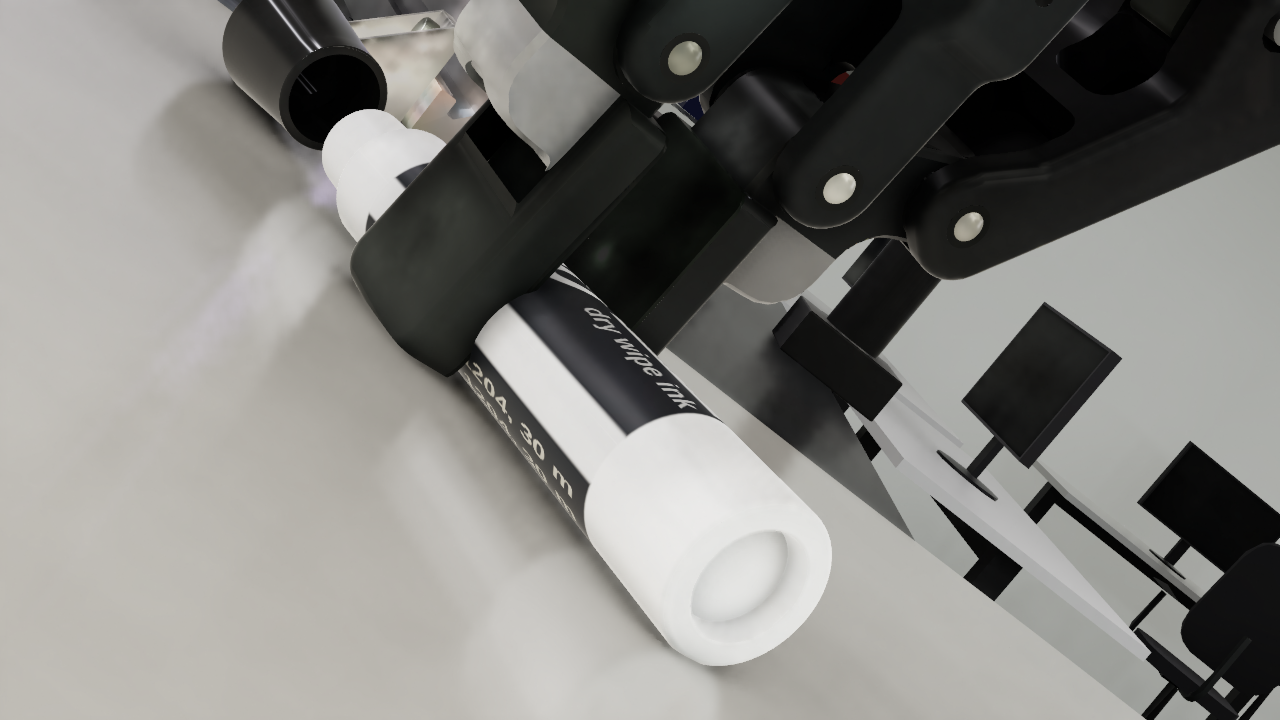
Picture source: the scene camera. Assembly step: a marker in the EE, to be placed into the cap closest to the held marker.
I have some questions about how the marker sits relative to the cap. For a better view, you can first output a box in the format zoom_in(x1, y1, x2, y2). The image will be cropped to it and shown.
zoom_in(180, 0, 440, 260)
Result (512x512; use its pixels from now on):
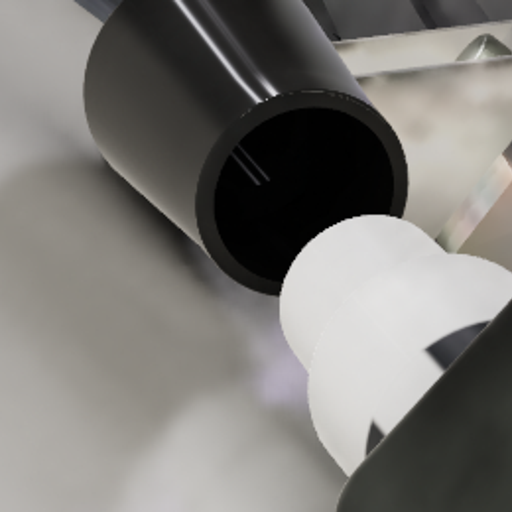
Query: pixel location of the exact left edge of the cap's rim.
(213, 213)
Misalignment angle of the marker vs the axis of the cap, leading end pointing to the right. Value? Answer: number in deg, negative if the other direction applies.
0
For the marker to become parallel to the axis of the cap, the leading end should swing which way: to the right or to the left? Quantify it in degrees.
0°
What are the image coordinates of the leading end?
(364, 297)
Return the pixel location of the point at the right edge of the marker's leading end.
(448, 280)
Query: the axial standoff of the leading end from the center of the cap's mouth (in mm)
14.5
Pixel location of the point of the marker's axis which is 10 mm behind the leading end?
(417, 357)
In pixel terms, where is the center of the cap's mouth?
(304, 196)
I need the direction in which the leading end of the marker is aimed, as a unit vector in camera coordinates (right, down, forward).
[-0.45, -0.47, 0.76]
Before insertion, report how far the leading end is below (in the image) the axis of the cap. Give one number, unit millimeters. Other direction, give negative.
1.4
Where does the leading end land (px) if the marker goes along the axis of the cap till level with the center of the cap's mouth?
(294, 216)
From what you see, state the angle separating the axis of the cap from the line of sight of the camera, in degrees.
29
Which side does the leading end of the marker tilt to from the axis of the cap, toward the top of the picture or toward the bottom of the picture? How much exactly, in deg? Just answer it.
0°
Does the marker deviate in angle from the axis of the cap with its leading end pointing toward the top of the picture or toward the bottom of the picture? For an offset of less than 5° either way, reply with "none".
none
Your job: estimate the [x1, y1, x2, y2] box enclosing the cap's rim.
[213, 107, 394, 282]
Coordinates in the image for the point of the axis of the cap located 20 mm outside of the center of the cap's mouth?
(403, 309)
